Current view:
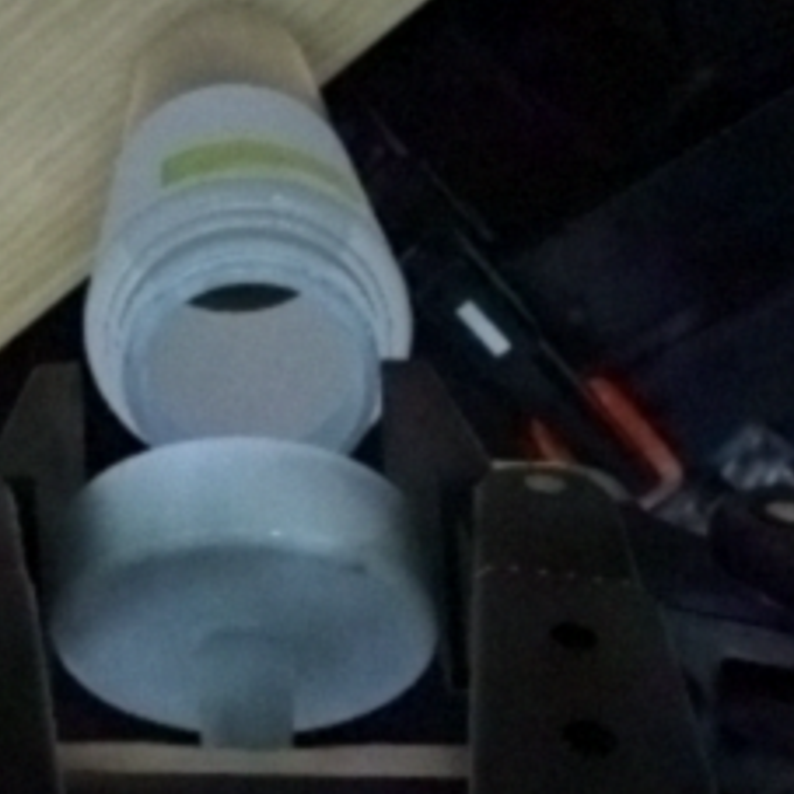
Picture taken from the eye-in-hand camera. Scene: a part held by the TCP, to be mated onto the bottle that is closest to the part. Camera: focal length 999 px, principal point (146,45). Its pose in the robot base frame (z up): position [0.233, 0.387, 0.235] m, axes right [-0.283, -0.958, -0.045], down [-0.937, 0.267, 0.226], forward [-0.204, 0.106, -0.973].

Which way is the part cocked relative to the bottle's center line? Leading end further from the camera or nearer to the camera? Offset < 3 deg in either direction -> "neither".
nearer
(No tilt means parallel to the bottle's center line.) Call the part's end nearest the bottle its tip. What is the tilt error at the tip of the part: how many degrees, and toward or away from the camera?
20° toward the camera
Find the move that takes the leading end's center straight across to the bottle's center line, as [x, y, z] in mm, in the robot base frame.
[3.6, -4.0, 0.0]
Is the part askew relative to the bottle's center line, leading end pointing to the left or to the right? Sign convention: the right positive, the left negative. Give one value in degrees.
+2
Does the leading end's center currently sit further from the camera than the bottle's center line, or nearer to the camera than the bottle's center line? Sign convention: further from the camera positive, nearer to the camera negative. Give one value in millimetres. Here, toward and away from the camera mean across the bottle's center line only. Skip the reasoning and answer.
+4.3
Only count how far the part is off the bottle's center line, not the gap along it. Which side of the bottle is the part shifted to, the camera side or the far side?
The far side, 4.3 mm.
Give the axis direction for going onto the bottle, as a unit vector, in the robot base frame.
[0.00, 0.00, -1.00]
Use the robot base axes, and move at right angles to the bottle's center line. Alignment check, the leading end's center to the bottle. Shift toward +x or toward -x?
+x
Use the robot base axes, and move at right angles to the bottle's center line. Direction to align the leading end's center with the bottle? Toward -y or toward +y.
-y
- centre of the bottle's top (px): (251,386)
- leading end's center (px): (238,547)
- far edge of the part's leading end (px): (249,641)
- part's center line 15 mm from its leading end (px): (244,694)
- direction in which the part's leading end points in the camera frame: [0.04, -0.54, 0.84]
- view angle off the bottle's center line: 32 deg
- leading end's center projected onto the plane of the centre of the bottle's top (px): (230,415)
